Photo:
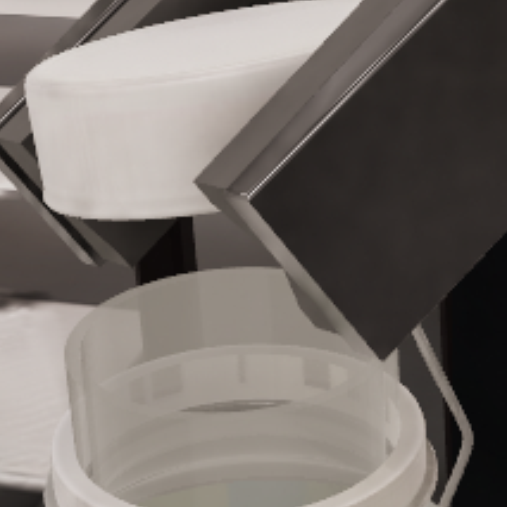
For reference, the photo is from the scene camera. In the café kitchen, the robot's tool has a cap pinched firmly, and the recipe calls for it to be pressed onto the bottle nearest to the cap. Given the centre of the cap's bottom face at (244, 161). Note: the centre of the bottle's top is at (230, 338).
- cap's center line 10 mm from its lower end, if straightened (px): (237, 67)
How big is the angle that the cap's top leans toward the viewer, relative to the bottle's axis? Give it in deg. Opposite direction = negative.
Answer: -10
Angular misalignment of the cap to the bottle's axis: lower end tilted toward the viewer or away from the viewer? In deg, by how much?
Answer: 10° toward
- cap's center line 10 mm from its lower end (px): (226, 64)
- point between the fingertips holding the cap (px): (149, 239)
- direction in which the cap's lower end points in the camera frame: [0.16, 0.95, 0.27]
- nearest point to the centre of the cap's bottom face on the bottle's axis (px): (218, 168)
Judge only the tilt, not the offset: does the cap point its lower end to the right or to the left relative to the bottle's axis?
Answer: right
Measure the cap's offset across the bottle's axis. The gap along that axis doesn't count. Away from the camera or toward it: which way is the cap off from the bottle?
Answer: away
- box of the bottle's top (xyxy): [64, 267, 397, 420]
